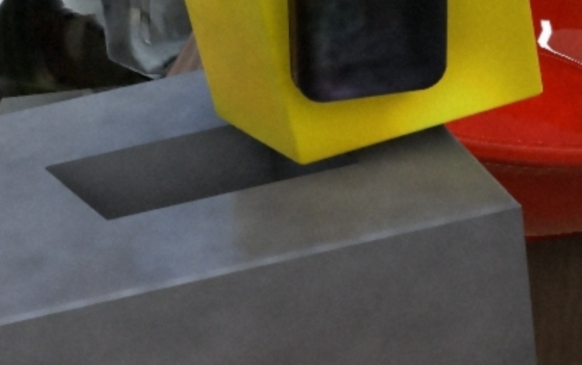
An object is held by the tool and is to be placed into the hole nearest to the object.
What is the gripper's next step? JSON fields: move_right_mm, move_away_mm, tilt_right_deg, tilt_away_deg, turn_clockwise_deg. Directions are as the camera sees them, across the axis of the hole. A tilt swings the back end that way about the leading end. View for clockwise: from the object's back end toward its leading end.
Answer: {"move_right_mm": -30.5, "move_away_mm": -4.1, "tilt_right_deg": 4, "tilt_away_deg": 5, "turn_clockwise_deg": 0}
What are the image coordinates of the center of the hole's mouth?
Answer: [192, 164]
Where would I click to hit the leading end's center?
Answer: [370, 105]
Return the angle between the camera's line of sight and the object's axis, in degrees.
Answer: 64
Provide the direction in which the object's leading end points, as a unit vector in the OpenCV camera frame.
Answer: [0.27, 0.85, 0.45]
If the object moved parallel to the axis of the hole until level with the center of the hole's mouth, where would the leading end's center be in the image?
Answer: [372, 123]
